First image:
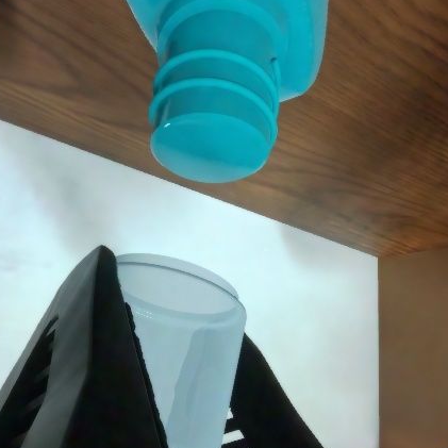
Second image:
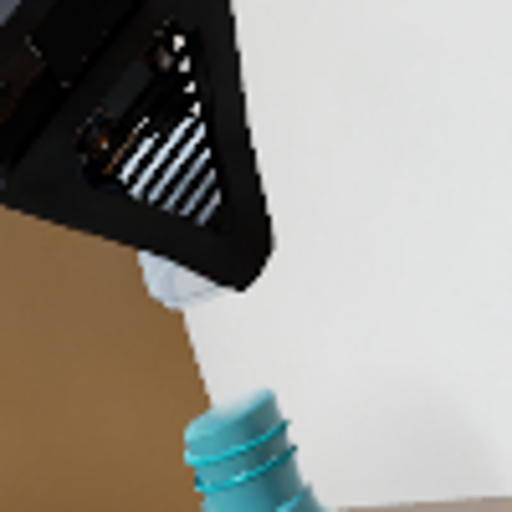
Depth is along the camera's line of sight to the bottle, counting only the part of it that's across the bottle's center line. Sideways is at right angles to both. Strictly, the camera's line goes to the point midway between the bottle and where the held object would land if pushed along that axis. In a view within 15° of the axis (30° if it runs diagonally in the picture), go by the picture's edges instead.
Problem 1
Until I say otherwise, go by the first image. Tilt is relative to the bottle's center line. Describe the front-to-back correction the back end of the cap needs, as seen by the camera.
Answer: Leaning away from the camera
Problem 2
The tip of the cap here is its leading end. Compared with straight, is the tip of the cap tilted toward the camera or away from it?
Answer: The tip is tilted 12° away from the camera.
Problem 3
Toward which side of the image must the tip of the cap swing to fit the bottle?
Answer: Left
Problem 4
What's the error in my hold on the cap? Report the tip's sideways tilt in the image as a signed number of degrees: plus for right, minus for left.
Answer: 7°
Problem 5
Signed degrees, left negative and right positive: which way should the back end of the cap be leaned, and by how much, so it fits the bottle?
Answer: +7°
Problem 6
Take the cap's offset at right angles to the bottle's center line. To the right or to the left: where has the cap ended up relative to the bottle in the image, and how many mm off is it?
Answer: To the left, 5 mm
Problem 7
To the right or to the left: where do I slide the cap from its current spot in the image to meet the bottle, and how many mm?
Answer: To the right, 5 mm
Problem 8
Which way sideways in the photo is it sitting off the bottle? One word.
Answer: left
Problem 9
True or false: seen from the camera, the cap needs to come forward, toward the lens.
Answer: True
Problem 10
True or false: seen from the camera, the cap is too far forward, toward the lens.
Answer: False
